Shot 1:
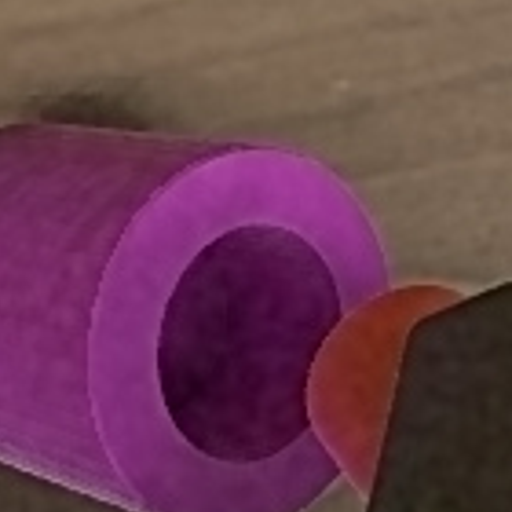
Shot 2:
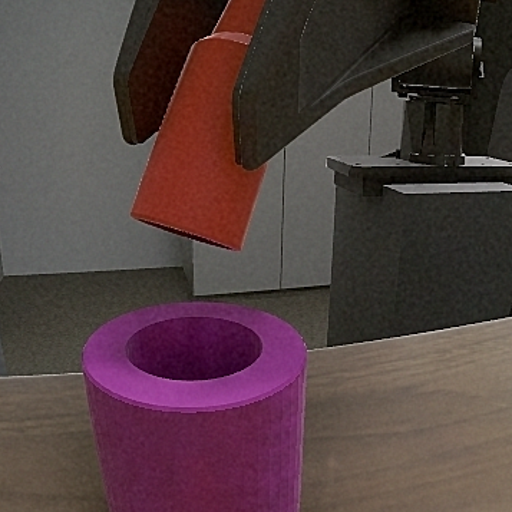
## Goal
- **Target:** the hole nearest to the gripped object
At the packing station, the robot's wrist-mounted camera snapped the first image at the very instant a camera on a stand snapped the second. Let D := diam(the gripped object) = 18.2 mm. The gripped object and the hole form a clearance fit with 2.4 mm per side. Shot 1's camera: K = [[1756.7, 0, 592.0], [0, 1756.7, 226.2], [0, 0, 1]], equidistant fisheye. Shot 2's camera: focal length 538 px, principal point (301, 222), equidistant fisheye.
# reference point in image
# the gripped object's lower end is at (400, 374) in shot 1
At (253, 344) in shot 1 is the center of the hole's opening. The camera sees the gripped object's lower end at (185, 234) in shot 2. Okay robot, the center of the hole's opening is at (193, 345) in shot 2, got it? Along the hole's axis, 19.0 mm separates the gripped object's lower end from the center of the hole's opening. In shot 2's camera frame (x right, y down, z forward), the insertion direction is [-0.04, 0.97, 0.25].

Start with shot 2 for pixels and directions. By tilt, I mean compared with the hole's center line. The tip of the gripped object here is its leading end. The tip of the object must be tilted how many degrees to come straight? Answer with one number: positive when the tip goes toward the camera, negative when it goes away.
-19°
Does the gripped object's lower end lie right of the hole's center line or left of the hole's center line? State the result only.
left
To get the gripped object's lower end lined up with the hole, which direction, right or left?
right
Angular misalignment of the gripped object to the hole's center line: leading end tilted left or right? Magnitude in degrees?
left, 19°
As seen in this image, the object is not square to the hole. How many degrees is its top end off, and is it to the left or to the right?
19 degrees, to the right
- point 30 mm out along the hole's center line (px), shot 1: (487, 397)
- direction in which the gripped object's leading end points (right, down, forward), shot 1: [-0.49, -0.44, 0.75]
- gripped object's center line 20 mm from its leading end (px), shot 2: (224, 115)
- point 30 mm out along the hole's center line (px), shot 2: (189, 163)
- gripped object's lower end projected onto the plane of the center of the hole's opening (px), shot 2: (188, 345)
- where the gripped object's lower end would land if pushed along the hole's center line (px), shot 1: (260, 342)
